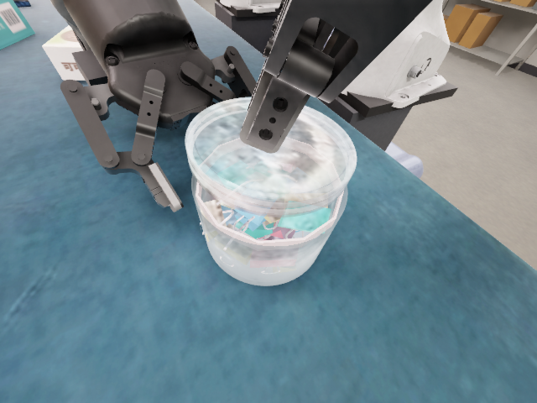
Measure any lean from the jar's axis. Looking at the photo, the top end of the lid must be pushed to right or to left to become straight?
left

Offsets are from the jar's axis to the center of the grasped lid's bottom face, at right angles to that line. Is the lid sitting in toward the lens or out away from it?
out

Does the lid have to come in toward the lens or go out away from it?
in

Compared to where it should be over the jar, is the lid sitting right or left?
left

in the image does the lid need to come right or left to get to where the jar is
right

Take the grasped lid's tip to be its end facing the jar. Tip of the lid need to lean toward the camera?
No

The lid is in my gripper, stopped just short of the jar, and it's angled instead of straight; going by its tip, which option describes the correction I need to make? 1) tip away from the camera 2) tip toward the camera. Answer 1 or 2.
1
